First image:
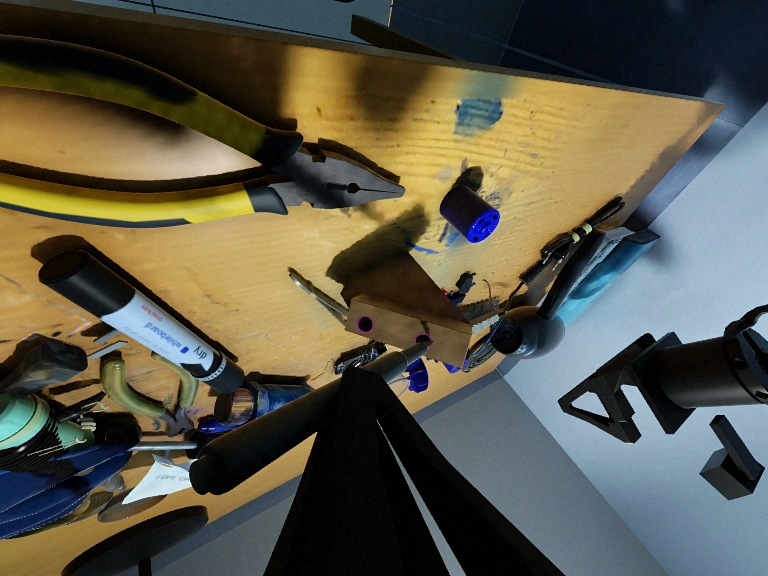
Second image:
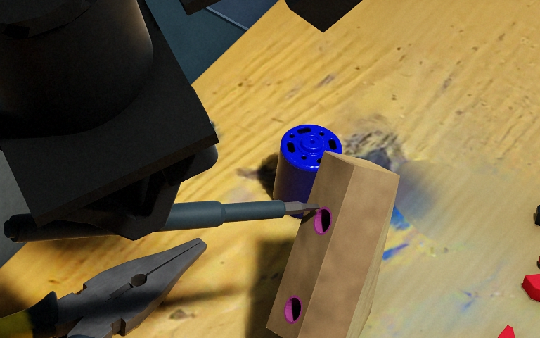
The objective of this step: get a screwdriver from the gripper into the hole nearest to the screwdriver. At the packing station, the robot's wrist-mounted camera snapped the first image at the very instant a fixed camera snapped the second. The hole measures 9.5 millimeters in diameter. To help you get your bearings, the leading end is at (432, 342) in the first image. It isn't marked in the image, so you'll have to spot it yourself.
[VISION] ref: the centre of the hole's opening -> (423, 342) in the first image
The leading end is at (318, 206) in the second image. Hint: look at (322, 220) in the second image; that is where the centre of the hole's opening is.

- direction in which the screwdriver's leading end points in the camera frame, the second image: [0.84, -0.05, 0.54]
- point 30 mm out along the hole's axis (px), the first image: (415, 360)

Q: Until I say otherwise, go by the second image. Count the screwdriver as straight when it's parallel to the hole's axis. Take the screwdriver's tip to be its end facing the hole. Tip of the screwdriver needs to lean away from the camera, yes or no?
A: Yes

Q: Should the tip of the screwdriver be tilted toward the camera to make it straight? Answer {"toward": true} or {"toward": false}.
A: {"toward": false}
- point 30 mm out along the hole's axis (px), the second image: (263, 208)
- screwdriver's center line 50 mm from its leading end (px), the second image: (210, 214)
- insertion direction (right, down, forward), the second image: [0.77, 0.17, 0.61]
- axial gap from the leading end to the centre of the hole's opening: 2 mm

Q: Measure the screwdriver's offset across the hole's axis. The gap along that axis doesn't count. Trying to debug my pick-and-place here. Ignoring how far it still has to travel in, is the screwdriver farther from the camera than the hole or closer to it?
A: Farther

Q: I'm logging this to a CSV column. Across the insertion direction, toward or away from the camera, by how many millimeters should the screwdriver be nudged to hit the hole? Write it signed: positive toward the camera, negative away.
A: 2
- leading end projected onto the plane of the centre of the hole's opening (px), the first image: (432, 341)
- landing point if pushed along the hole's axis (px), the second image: (322, 207)

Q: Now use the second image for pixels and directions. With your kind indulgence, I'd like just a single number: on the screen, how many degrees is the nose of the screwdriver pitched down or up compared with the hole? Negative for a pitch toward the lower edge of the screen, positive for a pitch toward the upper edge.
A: +14°

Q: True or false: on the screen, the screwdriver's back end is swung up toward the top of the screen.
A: False
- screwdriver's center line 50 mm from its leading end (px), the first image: (394, 363)

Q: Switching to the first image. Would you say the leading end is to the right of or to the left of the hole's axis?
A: right

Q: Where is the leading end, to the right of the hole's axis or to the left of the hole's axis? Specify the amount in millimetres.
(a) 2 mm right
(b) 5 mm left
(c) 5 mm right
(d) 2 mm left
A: c

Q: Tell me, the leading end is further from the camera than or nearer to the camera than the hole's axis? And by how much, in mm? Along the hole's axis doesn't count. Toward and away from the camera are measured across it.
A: nearer, 3 mm

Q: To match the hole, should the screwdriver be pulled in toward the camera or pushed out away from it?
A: Pushed out
